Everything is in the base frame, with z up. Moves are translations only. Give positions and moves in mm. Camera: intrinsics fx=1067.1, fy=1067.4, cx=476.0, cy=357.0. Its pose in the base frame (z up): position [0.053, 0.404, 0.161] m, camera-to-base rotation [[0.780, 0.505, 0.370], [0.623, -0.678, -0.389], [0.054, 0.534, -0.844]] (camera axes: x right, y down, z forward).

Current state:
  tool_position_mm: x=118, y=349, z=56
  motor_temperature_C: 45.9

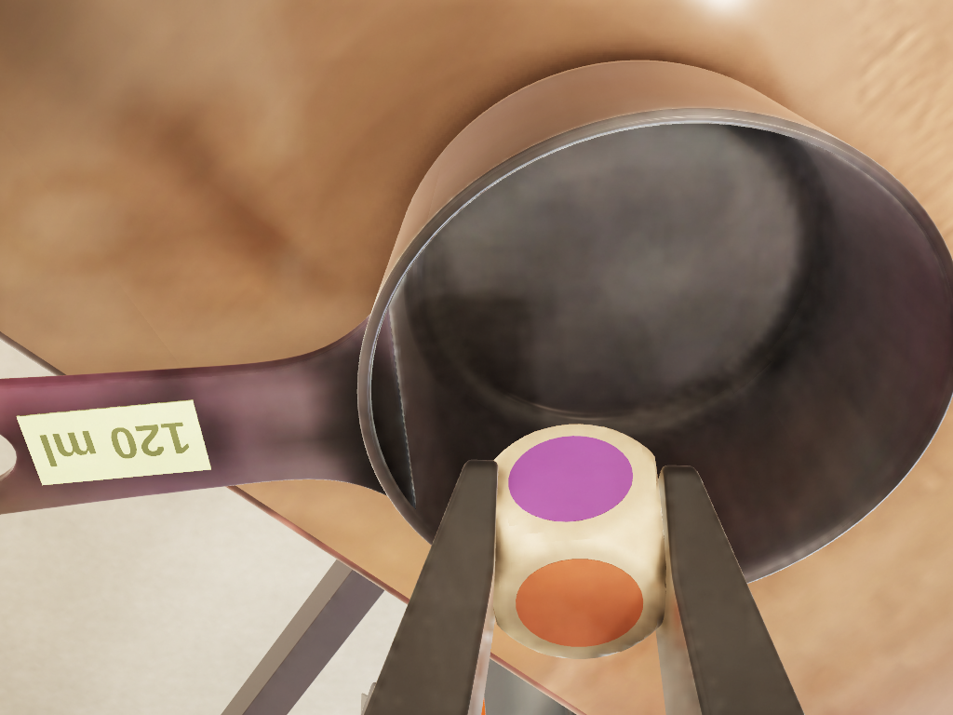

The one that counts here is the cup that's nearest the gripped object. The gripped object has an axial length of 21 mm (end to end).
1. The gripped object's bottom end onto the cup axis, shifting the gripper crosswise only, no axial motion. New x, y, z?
x=124, y=363, z=56
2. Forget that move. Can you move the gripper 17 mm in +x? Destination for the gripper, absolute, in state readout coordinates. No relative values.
x=135, y=349, z=56
